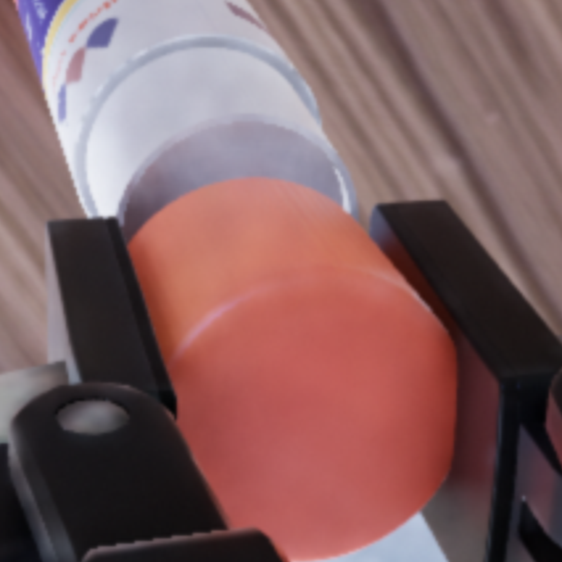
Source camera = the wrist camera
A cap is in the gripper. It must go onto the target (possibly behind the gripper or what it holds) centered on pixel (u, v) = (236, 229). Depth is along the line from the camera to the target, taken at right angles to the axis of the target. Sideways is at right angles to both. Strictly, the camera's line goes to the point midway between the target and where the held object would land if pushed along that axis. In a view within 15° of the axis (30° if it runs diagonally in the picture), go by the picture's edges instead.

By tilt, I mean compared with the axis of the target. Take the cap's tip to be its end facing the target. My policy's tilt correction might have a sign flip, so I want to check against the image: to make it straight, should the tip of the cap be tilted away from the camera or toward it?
The tip should be tilted toward the camera.
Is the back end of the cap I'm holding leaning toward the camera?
Yes.
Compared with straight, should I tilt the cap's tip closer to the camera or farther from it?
Closer to the camera.
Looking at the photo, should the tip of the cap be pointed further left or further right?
It should be pointed further right.
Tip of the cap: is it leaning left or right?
Left.
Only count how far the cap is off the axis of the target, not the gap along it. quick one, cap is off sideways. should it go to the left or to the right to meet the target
to the right
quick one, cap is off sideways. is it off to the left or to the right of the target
to the left
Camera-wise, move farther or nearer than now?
Nearer
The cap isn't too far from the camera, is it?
Yes, it is.
